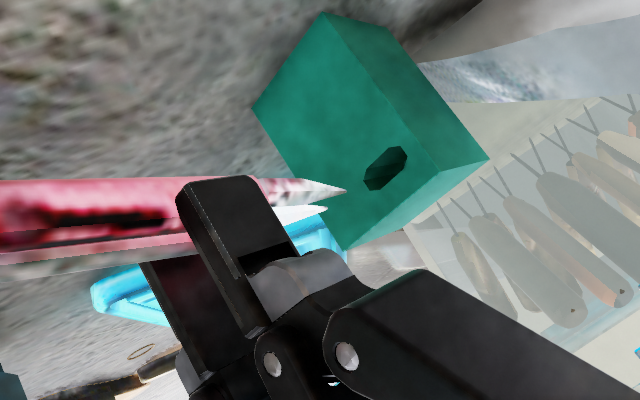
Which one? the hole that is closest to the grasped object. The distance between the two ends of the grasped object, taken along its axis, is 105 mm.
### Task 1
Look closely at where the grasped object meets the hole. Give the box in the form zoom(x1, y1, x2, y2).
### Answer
zoom(280, 70, 510, 300)
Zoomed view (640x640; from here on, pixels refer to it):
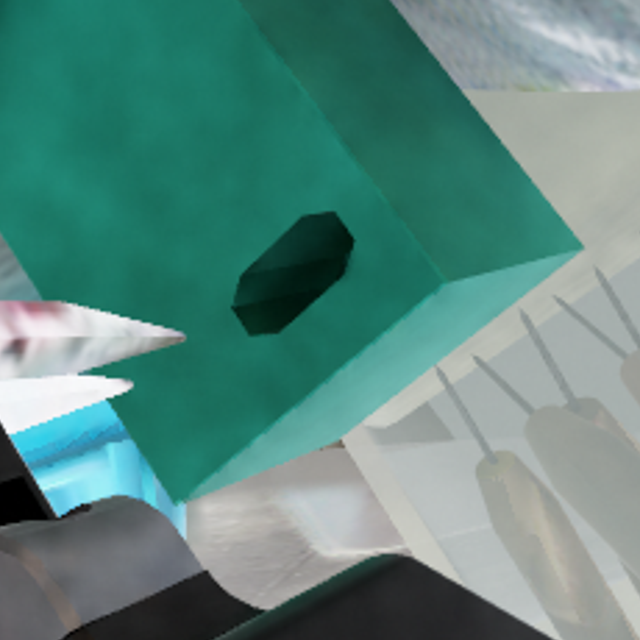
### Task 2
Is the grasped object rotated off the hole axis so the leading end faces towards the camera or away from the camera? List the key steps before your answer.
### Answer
If it were straight, the grasped object would be seen about 38° from end-on
It's seen about 40° from end-on
Its rear end leans 40 - 38 = 2° away from the camera, so its leading end points towards the camera
Answer: towards
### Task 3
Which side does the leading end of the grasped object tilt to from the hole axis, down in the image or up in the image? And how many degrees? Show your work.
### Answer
Leading end at (156, 361)
20 mm back along its center line: (44, 369)
If it were straight, that would be at (52, 387)
The difference has a component of 19.4 px up in the image
At about 8.7 px/mm, that's 19.4 / 8.7 = 2.2 mm
Its rear end leans asin(2.2 / 20) = 6° that way, so its leading end points down in the image
Answer: 6° down
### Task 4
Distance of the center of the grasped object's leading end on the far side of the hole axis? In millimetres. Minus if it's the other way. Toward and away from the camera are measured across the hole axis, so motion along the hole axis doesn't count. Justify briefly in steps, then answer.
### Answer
Leading end at (156, 361), hole at (290, 275)
Gap along the axis ≈ 26.3 mm
Pushed straight in, it lands at (266, 332)
Its miss has a component of 36.1 px away from the camera
Scale that way ≈ 6.08 px/mm
Offset = 36.1 / 6.08 = 5.9 mm
Answer: 5.9
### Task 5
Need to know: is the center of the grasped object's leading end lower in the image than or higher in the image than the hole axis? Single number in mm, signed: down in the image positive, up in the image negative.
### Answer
7.1
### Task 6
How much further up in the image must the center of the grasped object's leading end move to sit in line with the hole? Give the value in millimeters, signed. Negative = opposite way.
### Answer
7.1
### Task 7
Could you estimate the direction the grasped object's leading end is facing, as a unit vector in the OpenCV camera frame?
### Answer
[0.67, -0.05, 0.74]
